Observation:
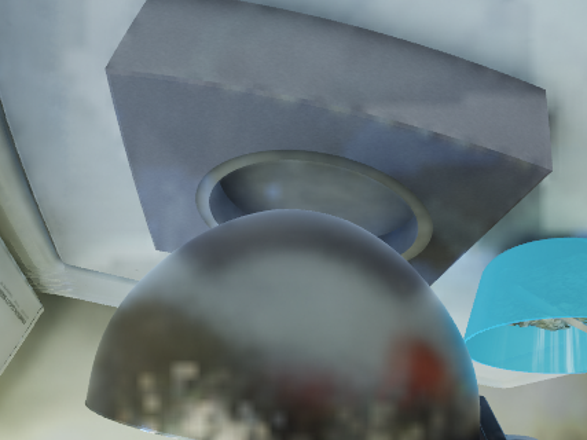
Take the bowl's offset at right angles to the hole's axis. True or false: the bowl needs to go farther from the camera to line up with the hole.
True
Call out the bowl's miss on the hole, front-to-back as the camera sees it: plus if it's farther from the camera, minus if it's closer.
-24.3 mm
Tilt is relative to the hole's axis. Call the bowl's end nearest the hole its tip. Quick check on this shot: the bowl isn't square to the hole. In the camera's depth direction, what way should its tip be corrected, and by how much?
Away from the camera, 11.9°
